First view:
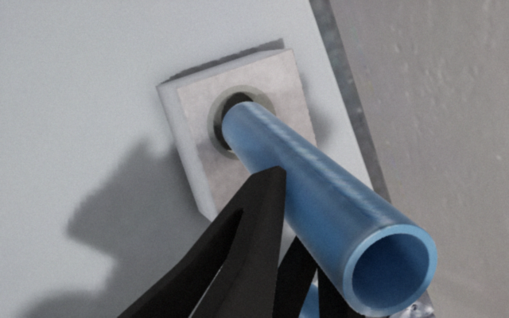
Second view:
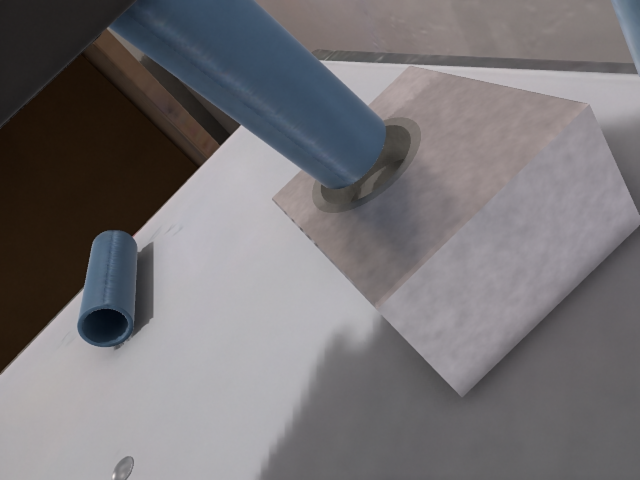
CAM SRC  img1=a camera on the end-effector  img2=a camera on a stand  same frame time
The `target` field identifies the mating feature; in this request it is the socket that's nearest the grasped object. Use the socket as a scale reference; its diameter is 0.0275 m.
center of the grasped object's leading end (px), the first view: (246, 126)
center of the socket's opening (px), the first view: (242, 123)
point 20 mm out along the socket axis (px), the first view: (262, 127)
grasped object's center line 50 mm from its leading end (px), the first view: (285, 165)
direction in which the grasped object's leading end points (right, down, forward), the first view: [-0.27, -0.32, 0.91]
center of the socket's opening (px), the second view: (363, 163)
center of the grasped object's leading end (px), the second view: (351, 151)
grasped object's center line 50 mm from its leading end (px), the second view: (191, 18)
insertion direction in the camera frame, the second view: [0.59, 0.62, 0.53]
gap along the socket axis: 5.4 mm
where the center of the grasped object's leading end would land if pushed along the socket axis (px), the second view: (363, 166)
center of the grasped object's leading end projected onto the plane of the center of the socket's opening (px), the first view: (241, 125)
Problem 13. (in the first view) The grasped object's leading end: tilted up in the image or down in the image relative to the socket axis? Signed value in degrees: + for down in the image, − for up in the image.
-11
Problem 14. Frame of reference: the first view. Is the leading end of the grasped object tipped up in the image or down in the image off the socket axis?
up
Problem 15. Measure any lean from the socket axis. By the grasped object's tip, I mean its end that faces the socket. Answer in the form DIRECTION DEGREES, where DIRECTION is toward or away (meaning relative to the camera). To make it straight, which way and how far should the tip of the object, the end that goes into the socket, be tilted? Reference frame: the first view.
toward 6
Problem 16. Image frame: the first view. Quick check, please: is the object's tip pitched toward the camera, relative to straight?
No
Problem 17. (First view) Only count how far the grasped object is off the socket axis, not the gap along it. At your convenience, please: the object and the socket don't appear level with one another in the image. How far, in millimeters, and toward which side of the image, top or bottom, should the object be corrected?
Toward the top, 1.0 mm
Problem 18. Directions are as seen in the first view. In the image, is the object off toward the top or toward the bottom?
Bottom
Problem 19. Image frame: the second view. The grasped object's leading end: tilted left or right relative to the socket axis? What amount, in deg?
right, 10°
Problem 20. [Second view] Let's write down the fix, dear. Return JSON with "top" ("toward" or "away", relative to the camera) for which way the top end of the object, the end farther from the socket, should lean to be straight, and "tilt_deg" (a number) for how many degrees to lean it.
{"top": "away", "tilt_deg": 8}
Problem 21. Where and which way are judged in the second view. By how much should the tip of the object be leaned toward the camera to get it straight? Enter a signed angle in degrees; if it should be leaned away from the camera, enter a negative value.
8°
